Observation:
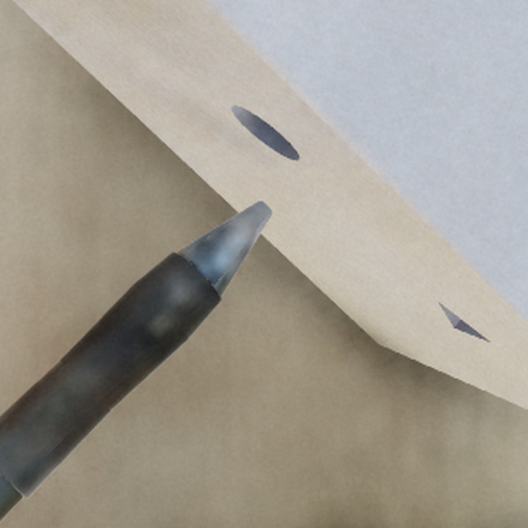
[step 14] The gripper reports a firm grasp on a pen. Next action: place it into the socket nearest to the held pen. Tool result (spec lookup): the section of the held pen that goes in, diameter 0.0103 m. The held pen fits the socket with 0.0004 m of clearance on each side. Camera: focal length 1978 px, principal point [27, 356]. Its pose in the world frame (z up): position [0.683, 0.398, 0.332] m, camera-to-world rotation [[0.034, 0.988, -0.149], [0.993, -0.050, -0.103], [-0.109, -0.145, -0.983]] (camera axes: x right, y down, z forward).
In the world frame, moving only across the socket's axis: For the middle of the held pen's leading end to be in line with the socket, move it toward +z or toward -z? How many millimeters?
+z, 8.8 mm
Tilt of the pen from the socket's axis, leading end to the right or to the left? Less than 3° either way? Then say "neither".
right
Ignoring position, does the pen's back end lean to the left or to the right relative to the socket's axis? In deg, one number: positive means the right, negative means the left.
-6.3
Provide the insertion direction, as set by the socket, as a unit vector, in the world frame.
[-0.76, 0.65, 0.00]
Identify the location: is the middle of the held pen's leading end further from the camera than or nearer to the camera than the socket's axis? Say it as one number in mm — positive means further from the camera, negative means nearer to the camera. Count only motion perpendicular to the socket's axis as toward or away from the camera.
+8.0
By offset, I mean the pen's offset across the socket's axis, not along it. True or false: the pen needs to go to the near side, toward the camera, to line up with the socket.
True
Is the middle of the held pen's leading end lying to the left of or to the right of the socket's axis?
right
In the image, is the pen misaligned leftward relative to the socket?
No
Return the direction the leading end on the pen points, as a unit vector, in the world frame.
[-0.68, 0.73, 0.00]
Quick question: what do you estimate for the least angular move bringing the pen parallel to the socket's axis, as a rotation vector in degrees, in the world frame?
[0, 0, 6]
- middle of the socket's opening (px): [265, 133]
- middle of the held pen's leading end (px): [266, 206]
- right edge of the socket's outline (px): [299, 160]
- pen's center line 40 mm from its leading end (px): [54, 420]
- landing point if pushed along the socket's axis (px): [294, 171]
